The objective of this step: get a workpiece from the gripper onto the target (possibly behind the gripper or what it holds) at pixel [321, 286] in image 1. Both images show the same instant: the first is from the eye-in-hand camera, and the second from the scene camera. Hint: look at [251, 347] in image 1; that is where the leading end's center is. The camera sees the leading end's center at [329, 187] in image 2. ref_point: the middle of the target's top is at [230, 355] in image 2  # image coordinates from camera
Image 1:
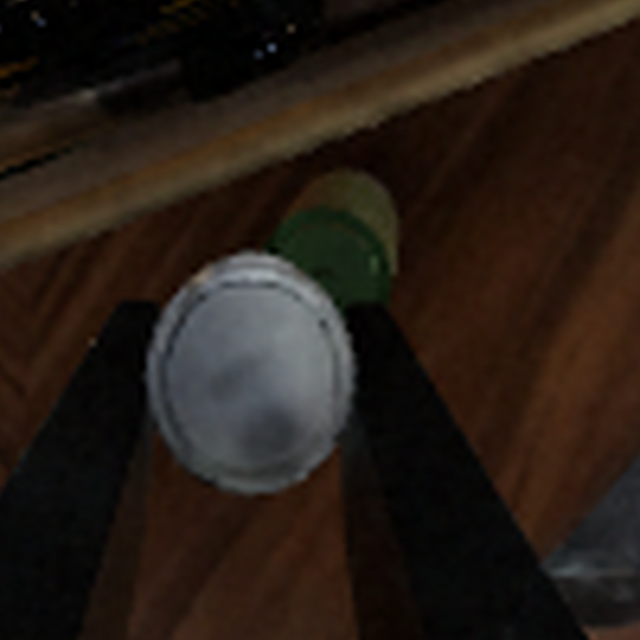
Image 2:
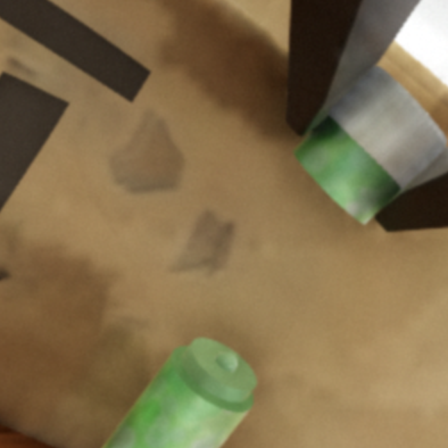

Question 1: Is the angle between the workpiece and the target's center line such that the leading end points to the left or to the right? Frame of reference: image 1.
left
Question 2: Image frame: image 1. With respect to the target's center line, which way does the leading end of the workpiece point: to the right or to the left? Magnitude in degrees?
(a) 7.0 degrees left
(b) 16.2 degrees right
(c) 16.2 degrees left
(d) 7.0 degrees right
a
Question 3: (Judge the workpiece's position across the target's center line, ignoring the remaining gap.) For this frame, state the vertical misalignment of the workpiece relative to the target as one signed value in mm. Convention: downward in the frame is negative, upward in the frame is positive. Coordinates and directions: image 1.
+2.5 mm
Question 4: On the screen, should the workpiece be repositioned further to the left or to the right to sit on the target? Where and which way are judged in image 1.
It should be repositioned further to the right.
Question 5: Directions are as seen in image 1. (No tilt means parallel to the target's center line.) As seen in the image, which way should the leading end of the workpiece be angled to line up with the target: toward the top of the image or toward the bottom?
top
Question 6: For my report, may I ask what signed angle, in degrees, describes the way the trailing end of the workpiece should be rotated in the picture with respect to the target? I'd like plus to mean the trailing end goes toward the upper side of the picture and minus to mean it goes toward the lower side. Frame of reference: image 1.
-7.4°
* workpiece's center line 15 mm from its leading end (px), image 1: [253, 370]
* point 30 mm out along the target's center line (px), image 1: [305, 351]
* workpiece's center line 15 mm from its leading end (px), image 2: [388, 130]
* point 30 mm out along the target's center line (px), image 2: [324, 239]
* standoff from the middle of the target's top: 37.6 mm
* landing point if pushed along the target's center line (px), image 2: [213, 335]
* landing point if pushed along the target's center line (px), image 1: [283, 266]
